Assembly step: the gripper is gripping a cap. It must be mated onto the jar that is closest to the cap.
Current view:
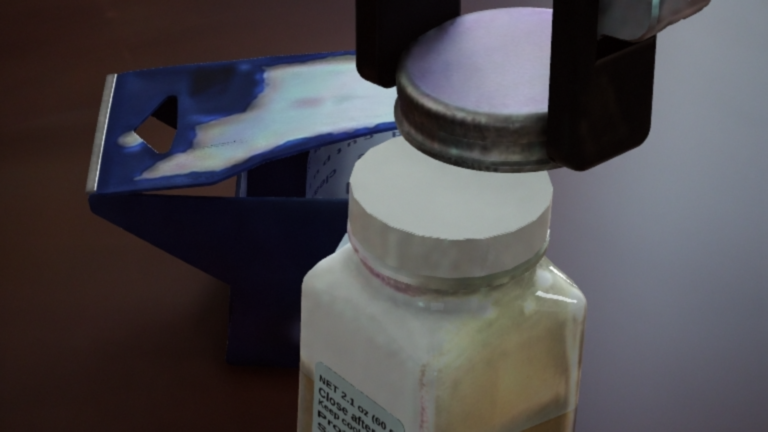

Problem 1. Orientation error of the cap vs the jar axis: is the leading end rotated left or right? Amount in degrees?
Right, 5 deg
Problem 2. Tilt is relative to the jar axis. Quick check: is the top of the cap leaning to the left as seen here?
Yes.
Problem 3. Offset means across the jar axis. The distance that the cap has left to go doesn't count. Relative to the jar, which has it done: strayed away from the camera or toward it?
toward
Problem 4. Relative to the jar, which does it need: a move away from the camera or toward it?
away
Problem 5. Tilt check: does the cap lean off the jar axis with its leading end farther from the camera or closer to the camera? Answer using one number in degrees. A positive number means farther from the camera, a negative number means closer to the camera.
-1
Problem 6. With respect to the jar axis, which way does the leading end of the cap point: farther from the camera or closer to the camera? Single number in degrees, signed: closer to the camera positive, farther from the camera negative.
1
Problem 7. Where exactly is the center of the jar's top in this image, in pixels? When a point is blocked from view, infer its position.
(451, 183)
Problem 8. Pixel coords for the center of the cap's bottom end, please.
(517, 112)
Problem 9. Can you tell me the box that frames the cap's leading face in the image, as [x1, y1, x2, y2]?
[394, 53, 640, 175]
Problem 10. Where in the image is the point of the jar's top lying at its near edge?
(446, 239)
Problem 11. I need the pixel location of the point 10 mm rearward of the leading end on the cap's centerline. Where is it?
(515, 63)
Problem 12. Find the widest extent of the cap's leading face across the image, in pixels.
246 px
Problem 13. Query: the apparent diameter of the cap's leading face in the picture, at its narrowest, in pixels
121 px
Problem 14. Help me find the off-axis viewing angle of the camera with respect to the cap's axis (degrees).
61 deg
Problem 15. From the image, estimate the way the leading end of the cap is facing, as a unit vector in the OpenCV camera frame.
[0.05, 0.85, 0.52]
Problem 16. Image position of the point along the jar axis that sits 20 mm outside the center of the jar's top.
(457, 93)
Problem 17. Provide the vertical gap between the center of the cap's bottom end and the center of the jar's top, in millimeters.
26 mm
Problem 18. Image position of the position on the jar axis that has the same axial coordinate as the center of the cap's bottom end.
(459, 65)
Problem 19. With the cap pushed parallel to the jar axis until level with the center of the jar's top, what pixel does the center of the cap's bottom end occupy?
(507, 232)
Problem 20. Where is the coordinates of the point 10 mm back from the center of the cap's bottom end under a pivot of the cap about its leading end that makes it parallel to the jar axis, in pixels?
(520, 64)
